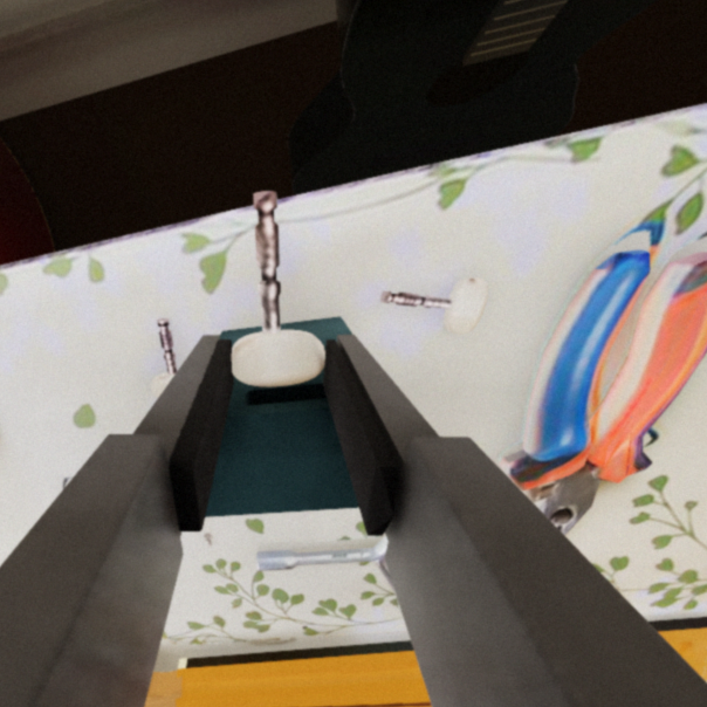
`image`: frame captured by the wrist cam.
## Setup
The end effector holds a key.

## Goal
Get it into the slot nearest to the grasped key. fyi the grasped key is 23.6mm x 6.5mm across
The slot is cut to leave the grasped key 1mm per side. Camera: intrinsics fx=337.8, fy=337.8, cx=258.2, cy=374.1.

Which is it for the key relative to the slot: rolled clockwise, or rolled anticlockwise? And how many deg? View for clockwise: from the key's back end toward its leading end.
8 degrees anticlockwise

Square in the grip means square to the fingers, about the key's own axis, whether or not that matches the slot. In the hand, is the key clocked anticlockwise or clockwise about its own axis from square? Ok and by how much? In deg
6 degrees anticlockwise

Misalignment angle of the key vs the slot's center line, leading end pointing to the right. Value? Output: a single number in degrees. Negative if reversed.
-4

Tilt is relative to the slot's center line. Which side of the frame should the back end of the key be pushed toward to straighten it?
Left

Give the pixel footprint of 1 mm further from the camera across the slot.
1.8

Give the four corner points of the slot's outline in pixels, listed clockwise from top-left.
(246, 390), (342, 381), (347, 396), (243, 406)

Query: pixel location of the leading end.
(279, 383)

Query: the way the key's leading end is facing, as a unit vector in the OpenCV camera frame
[0.07, 0.95, 0.31]

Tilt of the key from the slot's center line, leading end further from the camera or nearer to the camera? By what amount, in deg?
5 degrees nearer

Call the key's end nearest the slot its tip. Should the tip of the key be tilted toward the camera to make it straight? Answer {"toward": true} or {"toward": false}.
{"toward": false}

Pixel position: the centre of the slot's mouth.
(294, 393)

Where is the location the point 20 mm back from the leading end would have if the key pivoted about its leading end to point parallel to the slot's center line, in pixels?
(269, 306)

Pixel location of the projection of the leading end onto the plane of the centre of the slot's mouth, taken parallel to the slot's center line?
(280, 393)

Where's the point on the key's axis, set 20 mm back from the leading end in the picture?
(275, 304)
